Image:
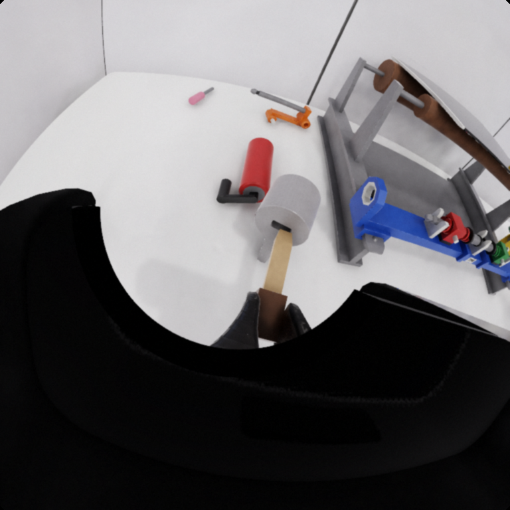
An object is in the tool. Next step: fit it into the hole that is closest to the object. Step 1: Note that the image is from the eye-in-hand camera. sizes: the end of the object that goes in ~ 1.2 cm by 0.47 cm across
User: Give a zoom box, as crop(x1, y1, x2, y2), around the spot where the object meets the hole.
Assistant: crop(230, 200, 330, 300)
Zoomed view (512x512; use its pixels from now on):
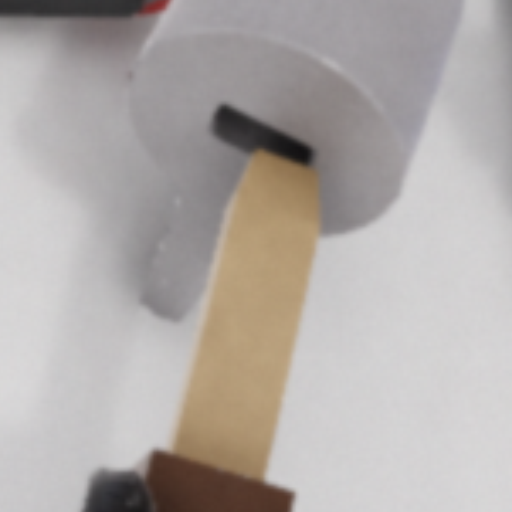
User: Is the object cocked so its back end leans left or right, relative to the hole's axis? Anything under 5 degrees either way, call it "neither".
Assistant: right
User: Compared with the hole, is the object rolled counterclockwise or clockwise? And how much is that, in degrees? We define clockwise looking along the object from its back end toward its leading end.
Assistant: clockwise, 2 degrees
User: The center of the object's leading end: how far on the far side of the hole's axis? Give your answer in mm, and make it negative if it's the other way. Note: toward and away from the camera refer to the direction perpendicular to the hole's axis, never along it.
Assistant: 0.0
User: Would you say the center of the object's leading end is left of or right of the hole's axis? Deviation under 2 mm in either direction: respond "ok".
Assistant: right
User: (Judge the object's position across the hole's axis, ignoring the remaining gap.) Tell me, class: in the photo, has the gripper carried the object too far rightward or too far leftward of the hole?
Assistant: It has carried it too far rightward.
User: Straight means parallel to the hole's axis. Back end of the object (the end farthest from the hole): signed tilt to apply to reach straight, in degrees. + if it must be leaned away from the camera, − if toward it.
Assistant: -7°
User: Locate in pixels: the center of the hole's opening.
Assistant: [261, 141]
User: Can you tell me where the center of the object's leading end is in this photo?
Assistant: [286, 161]
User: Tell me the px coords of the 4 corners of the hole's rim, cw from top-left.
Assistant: [221, 101], [319, 152], [300, 180], [205, 132]
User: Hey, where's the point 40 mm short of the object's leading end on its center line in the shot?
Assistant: [221, 438]
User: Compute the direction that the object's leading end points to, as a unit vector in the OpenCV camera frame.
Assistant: [0.25, -0.88, 0.40]
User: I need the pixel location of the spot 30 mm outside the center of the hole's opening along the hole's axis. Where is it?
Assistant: [181, 317]
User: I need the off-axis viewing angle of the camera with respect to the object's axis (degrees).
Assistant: 59 degrees
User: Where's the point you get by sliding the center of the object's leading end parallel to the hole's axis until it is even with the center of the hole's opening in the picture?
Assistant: [289, 154]
